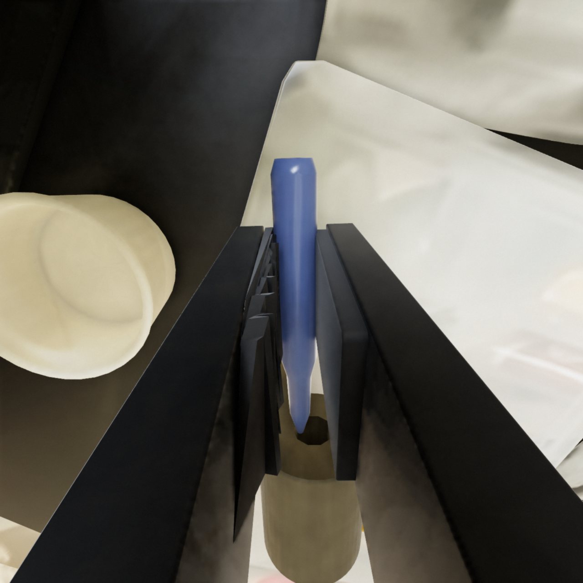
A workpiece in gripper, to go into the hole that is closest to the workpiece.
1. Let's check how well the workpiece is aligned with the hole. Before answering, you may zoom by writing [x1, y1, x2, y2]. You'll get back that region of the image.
[220, 310, 390, 480]
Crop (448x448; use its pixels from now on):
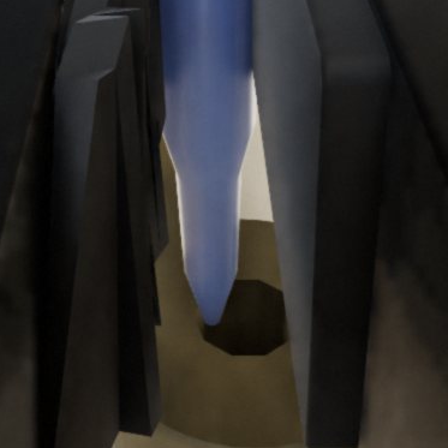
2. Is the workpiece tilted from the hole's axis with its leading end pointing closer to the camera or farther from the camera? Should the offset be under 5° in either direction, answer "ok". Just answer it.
ok
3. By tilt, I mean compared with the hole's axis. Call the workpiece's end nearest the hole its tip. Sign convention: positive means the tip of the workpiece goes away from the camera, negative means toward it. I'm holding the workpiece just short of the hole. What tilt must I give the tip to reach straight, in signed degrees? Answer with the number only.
-2
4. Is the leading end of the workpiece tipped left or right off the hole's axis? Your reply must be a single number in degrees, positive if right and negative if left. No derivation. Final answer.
1
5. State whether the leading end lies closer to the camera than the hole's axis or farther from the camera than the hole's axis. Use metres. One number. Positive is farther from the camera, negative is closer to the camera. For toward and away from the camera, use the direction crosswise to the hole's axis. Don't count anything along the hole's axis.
-0.004
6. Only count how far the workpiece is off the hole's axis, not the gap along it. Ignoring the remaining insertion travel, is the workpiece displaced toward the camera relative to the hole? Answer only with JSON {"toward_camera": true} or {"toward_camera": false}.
{"toward_camera": true}
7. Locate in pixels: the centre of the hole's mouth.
(245, 315)
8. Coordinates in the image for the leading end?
(212, 318)
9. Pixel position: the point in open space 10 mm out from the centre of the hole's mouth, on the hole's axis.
(246, 249)
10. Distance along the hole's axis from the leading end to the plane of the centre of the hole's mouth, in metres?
0.003 m
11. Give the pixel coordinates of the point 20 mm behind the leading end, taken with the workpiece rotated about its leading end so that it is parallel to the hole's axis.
(211, 175)
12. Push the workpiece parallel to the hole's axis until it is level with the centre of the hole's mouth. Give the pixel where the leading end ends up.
(212, 339)
